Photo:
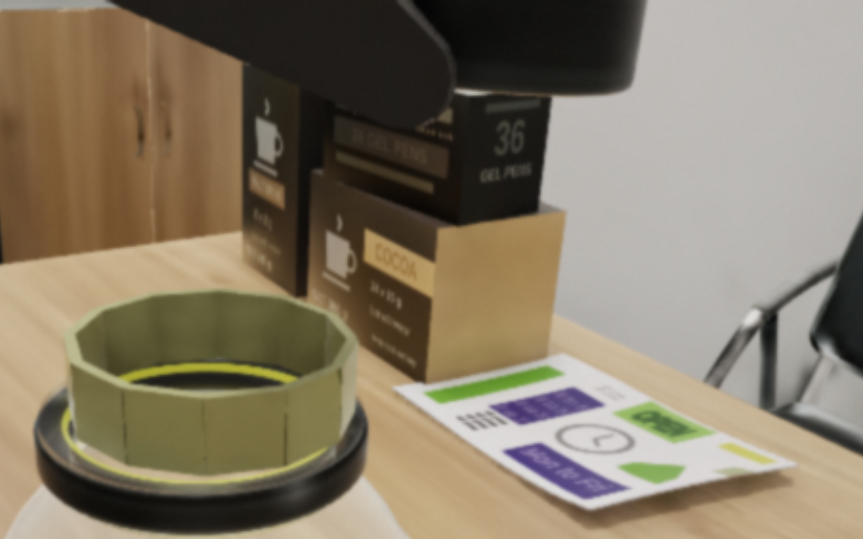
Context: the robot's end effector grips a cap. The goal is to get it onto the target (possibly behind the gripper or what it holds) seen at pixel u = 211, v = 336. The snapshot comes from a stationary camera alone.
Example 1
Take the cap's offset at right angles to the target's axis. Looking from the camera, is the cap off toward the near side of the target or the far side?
Near side

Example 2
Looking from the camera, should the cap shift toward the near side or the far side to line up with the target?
Far side
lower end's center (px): [425, 61]
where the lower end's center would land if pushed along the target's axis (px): [403, 373]

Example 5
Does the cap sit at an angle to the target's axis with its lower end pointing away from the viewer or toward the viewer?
toward

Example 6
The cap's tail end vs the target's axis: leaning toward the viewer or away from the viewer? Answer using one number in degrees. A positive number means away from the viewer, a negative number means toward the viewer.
2
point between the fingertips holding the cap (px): [520, 87]

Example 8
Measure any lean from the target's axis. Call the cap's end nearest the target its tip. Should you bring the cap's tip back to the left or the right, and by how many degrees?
The right, 4°
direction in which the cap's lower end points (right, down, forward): [-0.11, 0.90, 0.43]
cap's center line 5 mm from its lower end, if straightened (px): [429, 7]
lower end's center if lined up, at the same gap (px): [206, 38]
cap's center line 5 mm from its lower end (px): [432, 7]
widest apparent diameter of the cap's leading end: 414 px
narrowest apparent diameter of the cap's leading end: 44 px
